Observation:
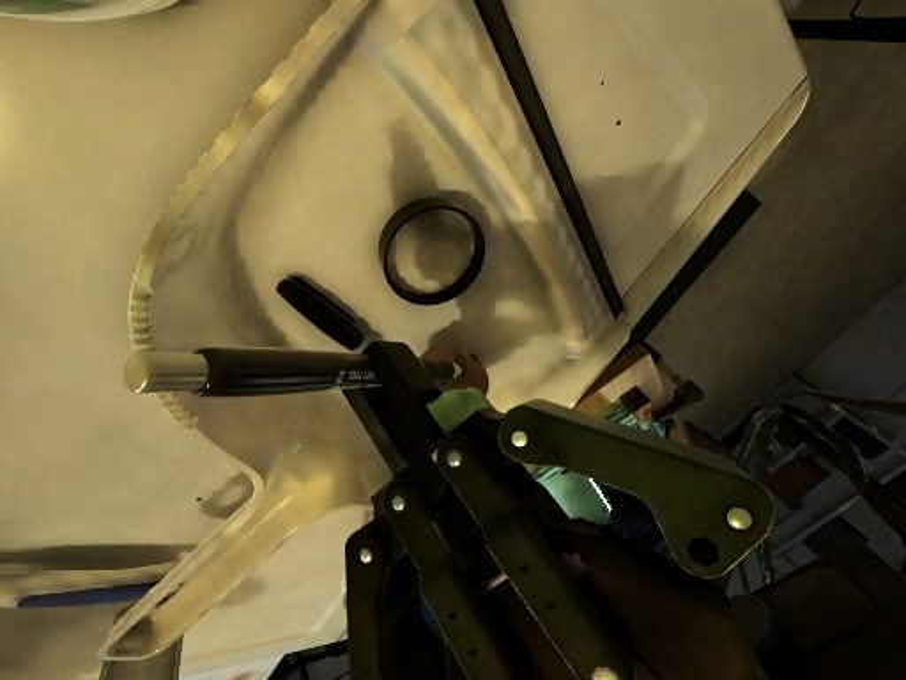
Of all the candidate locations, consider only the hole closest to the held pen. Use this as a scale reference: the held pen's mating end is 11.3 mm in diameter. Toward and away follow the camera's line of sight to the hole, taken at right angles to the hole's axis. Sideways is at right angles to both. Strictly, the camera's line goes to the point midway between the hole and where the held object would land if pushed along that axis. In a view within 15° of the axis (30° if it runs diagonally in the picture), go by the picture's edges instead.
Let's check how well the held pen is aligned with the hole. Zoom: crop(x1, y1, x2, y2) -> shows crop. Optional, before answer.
crop(380, 280, 560, 460)
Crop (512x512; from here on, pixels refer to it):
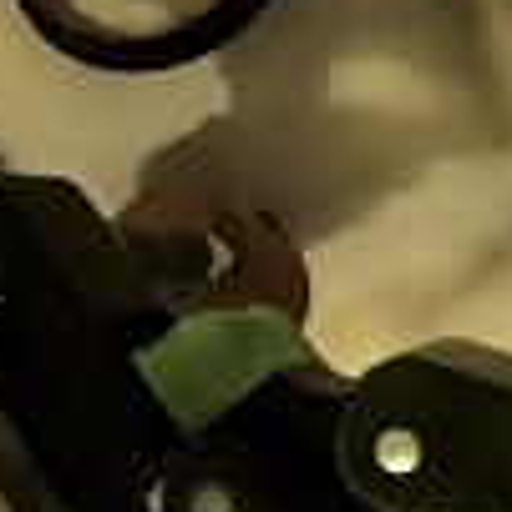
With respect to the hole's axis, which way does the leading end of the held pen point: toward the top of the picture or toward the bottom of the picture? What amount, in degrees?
up, 11°
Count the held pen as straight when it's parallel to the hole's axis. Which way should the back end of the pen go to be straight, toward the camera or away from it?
Away from the camera, by 6°.
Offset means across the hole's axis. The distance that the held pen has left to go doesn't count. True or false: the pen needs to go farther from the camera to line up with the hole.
True
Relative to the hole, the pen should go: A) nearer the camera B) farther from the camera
B
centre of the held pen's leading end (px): (225, 257)
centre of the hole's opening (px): (170, 257)
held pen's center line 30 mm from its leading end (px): (154, 258)
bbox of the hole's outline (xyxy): [129, 214, 212, 301]
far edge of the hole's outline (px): (136, 237)
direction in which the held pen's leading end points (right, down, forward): [0.38, 0.07, 0.92]
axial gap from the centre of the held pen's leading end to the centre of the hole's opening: 3 mm
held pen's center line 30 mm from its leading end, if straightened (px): (154, 215)
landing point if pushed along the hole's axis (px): (231, 260)
